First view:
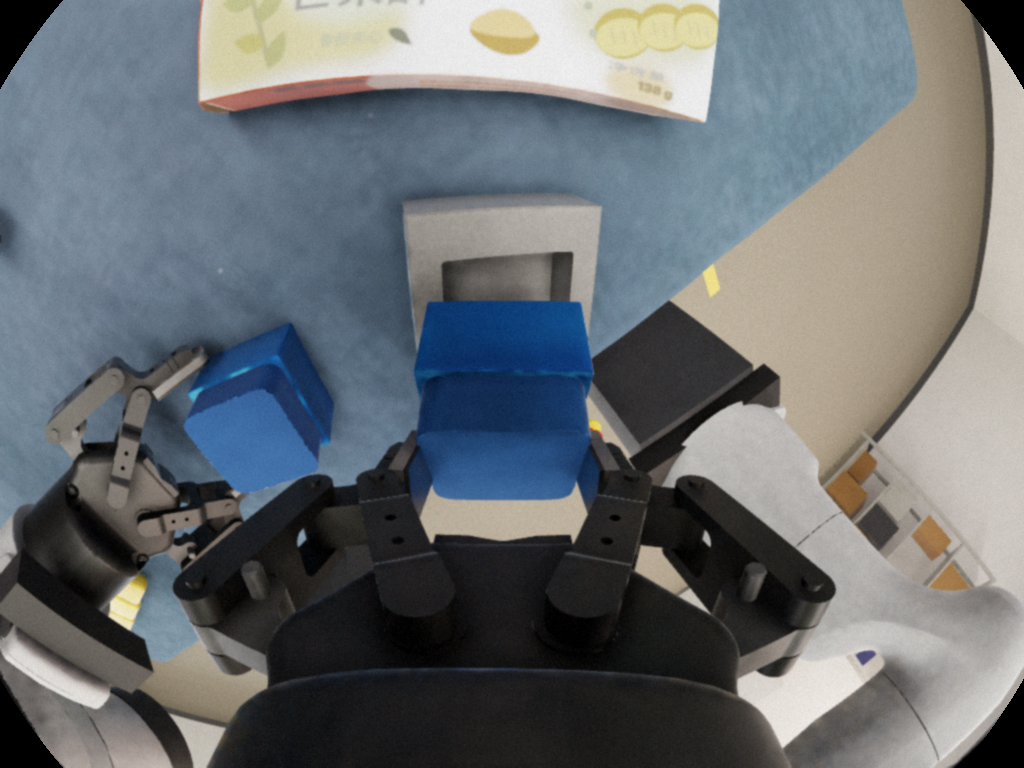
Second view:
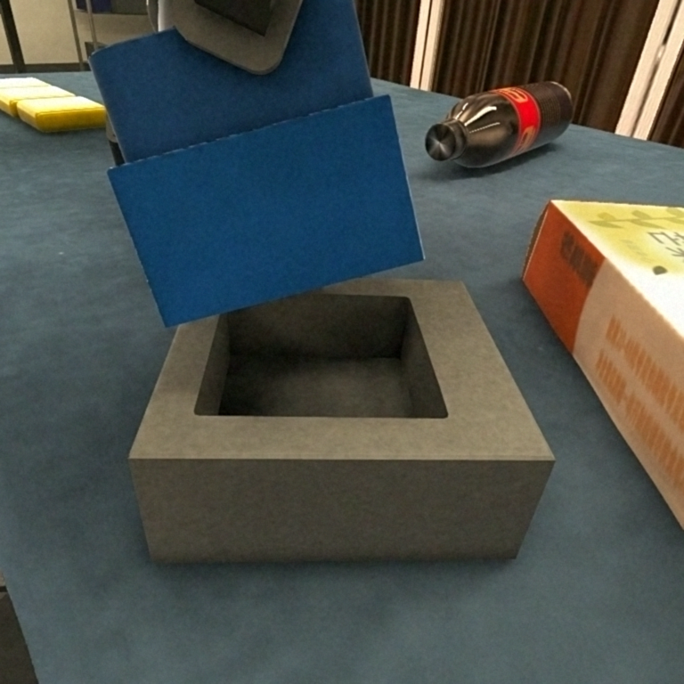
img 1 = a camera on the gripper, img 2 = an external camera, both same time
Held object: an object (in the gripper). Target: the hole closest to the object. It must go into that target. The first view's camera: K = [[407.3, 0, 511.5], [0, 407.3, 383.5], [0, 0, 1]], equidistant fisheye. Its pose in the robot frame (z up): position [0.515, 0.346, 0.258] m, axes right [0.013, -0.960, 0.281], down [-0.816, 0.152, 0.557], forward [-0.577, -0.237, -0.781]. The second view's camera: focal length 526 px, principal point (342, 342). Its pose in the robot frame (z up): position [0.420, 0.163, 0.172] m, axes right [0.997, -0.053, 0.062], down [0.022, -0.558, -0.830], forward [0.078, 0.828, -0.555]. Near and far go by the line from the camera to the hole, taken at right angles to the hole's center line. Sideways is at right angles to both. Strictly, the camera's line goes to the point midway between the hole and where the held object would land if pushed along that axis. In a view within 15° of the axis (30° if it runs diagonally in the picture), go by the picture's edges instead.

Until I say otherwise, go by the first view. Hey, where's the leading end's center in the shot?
(504, 353)
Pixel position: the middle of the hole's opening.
(509, 317)
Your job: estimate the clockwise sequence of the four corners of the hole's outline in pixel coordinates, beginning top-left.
(440, 261), (573, 251), (564, 363), (449, 380)
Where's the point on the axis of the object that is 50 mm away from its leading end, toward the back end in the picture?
(503, 449)
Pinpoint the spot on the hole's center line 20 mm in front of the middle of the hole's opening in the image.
(521, 335)
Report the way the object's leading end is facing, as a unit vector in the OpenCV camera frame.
[-0.01, -0.79, 0.61]
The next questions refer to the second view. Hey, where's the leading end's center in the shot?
(296, 269)
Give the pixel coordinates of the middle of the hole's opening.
(321, 345)
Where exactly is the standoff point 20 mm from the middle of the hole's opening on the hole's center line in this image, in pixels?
(324, 286)
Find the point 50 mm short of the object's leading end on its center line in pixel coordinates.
(244, 86)
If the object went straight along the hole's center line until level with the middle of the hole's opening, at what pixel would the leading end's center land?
(295, 329)
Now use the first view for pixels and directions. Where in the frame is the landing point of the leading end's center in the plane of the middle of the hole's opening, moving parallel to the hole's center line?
(493, 333)
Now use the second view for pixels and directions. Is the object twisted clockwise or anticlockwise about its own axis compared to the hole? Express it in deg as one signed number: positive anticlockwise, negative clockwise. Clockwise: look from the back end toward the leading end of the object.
+2
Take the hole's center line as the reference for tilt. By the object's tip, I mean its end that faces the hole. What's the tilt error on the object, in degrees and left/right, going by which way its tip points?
17° right
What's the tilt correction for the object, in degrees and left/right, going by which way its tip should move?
17° left
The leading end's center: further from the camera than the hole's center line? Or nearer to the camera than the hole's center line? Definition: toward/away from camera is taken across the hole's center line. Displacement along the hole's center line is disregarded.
Further
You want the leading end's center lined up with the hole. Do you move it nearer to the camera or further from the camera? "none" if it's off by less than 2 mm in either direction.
Nearer
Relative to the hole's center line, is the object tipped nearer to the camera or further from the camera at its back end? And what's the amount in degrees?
Further, 15°
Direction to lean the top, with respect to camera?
Toward the camera.
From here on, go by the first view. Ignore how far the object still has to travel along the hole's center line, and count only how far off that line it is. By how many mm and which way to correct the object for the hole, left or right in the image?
11.2 mm right
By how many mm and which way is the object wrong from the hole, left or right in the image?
11.2 mm left
